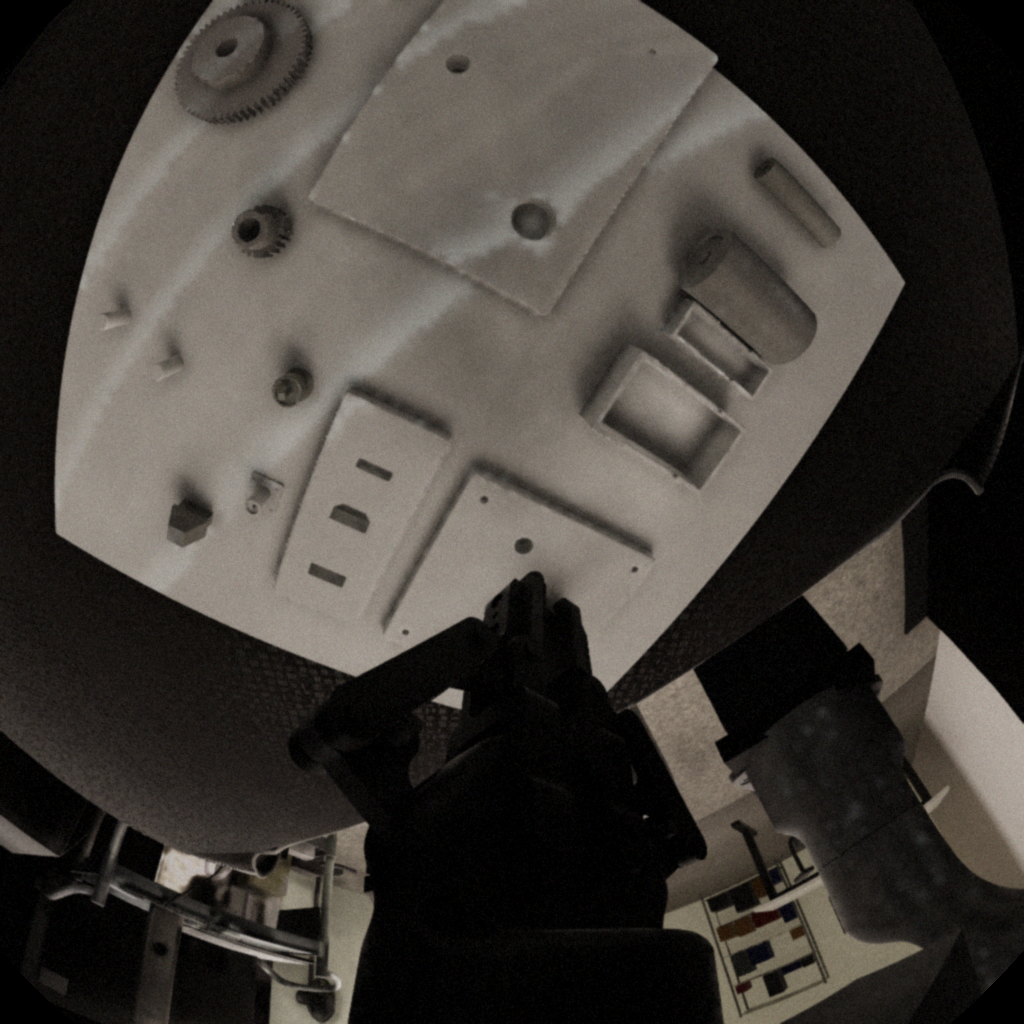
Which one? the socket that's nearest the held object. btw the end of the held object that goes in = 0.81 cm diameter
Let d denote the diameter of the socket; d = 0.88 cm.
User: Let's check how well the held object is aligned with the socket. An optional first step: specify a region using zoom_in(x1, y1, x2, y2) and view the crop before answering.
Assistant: zoom_in(490, 500, 590, 600)
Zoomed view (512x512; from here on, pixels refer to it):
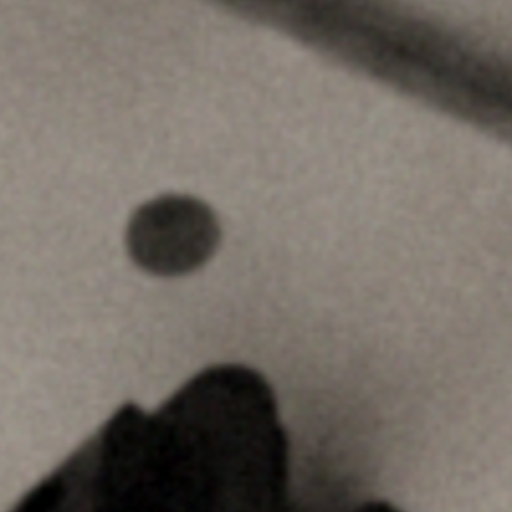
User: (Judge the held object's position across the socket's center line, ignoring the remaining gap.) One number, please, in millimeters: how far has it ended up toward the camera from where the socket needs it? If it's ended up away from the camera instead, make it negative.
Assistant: +2.2 mm
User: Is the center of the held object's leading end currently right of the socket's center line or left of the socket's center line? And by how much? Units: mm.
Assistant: right, 0.9 mm
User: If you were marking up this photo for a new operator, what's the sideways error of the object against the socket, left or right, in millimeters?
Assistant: Right, 0.9 mm
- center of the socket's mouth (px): [173, 236]
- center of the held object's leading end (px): [225, 403]
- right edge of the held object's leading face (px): [274, 393]
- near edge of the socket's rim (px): [163, 197]
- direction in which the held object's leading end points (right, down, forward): [0.00, -0.41, 0.91]
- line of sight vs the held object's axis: 33°
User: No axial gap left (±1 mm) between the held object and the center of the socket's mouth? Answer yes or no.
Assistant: no
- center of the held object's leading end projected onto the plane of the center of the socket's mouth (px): [178, 214]
